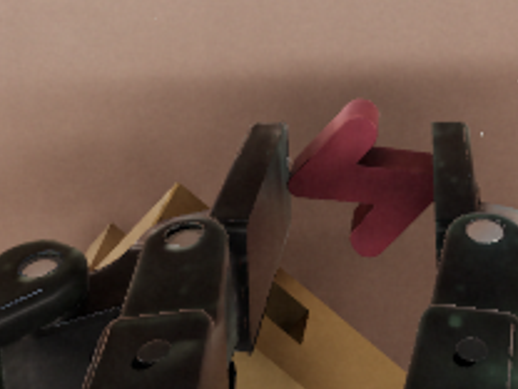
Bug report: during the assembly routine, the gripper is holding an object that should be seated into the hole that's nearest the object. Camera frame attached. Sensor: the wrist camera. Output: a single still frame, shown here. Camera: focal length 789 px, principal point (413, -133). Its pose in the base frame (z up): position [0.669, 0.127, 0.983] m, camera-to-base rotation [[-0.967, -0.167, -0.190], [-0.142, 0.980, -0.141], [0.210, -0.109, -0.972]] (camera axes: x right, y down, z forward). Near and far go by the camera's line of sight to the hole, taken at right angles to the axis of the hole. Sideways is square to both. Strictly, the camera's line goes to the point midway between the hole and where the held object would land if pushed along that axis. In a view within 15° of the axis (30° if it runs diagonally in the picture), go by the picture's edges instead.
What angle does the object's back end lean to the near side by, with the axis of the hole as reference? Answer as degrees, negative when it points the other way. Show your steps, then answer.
Leading end at (327, 215)
20 mm back along its center line: (394, 146)
If it were straight, that would be at (394, 147)
The difference has a component of 0.6 px to the far side
At about 2.0 px/mm, that's 0.6 / 2.0 = 0.3 mm
Its back end leans asin(0.3 / 20) = 1° that way, so its leading end points to the near side
So: -1
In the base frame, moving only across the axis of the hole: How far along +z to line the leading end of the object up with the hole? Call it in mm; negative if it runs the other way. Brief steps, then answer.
Move right ≈ 0.2 mm, along [-0.74, 0.61, 0.29]
Move to the far side ≈ -9.5 mm, along [-0.44, -0.11, -0.89]
z: 0.2 × 0.29 + -9.5 × -0.89 = 8.5 mm
So: 8.5
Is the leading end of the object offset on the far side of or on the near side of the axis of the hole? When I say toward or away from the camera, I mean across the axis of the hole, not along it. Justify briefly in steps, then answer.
Leading end at (327, 215), hole at (257, 287)
Gap along the axis ≈ 15.6 mm
Pushed straight in, it lands at (277, 265)
Its miss has a component of 29.7 px to the far side
Scale that way ≈ 3.11 px/mm
Offset = 29.7 / 3.11 = 9.5 mm
So: far side
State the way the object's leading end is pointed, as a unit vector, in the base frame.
[0.50, 0.80, -0.33]
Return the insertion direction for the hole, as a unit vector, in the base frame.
[0.51, 0.79, -0.35]
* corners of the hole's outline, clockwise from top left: (215, 231), (309, 310), (301, 345), (201, 262)
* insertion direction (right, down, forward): [-0.67, 0.73, 0.14]
